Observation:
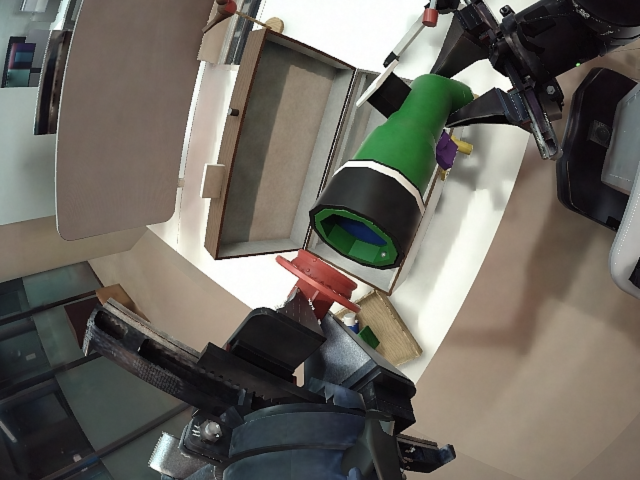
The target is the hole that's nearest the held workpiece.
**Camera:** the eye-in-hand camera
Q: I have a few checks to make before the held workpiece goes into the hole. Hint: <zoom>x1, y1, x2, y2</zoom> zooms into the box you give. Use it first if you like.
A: <zoom>230, 190, 400, 360</zoom>
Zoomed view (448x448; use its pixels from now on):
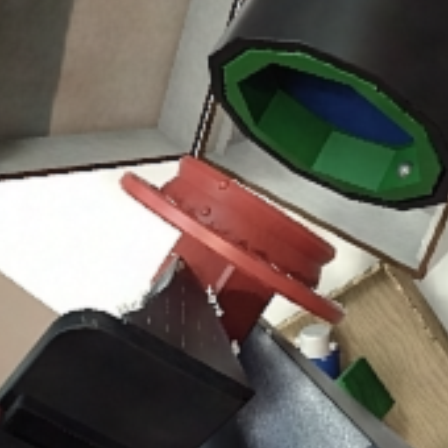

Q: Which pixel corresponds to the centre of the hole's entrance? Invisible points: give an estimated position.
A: (327, 132)

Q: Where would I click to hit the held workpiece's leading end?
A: (261, 202)

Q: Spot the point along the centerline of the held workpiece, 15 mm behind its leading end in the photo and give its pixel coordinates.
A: (225, 259)

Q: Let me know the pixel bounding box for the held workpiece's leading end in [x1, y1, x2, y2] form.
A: [184, 152, 339, 251]

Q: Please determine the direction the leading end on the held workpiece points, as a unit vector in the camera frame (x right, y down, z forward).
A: [0.54, -0.84, 0.09]

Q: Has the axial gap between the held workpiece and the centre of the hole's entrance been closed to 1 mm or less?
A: No

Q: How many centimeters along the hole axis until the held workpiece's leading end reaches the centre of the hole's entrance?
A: 1.81 cm

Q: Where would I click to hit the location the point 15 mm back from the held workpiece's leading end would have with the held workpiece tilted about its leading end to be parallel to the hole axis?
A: (228, 259)

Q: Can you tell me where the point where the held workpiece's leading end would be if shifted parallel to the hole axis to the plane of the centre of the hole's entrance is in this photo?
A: (298, 137)

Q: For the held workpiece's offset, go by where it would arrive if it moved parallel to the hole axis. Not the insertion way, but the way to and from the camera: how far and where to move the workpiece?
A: 10.1 mm closer to the camera

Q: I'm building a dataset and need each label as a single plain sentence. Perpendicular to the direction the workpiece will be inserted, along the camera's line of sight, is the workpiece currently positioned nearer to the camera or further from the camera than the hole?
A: It is positioned further from the camera.

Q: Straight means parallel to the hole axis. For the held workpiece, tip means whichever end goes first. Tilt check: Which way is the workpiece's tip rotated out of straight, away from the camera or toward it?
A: The tip is rotated 17° toward the camera.

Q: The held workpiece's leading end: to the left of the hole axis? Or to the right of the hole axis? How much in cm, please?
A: Left, 0.50 cm

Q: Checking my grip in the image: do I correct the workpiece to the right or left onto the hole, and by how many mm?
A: Right, 5.0 mm
